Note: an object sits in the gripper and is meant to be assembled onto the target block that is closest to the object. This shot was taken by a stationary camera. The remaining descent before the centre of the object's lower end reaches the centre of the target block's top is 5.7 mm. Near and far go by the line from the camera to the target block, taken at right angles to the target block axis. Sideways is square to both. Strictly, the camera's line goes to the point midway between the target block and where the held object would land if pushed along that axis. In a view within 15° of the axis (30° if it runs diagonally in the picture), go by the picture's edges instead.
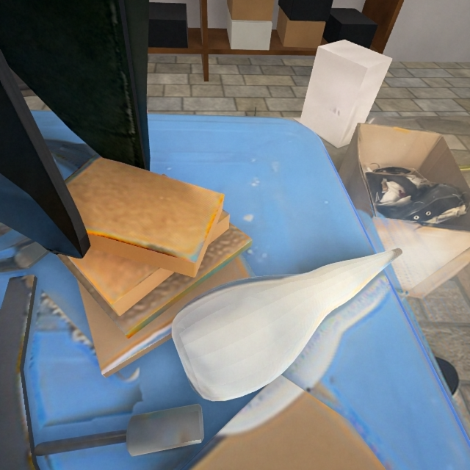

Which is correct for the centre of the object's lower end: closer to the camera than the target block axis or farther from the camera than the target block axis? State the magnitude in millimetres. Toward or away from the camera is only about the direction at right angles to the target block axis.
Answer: 0.0 mm

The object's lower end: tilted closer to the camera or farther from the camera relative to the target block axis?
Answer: closer

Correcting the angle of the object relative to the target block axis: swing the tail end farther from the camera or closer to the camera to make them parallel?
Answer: closer

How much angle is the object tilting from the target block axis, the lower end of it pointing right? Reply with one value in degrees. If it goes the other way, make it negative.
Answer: -6.4

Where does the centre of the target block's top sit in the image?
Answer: (149, 227)

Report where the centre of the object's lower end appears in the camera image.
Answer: (138, 219)

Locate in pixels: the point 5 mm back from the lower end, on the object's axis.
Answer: (136, 209)

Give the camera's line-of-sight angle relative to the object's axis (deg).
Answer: 45.8°

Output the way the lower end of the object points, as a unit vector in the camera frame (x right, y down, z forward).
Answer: [-0.14, 0.67, 0.73]

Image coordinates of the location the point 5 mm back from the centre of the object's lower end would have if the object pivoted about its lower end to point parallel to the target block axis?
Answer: (135, 209)

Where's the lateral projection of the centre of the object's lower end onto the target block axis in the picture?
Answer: (146, 217)

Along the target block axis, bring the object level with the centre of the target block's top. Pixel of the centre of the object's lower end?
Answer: (141, 229)
